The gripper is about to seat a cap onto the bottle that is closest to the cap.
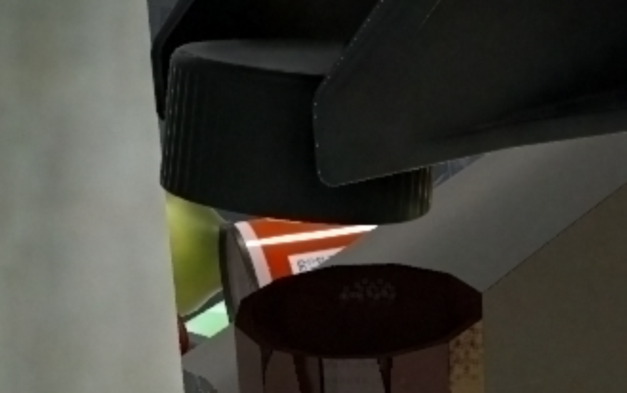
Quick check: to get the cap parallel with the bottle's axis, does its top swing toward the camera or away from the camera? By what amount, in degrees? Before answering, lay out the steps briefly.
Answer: If it were straight, the cap would be seen about 71° from end-on
It's seen about 78° from end-on
Its top leans 78 - 71 = 7° away from the camera, so its lower end points toward the camera
Final answer: 7° toward
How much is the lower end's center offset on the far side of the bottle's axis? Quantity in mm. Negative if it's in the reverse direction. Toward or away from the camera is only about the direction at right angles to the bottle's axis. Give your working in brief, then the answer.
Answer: Lower end at (293, 197), bottle at (359, 308)
Gap along the axis ≈ 10.7 mm
Pushed straight on, it lands at (298, 268)
Its miss has a component of 43.6 px away from the camera
Scale that way ≈ 2.68 px/mm
Offset = 43.6 / 2.68 = 16.3 mm
Final answer: 16.3
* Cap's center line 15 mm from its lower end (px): (303, 92)
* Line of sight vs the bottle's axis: 67°
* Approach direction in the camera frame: [0.07, 0.93, 0.36]
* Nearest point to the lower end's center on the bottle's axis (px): (355, 233)
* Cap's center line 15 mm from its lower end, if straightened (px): (286, 95)
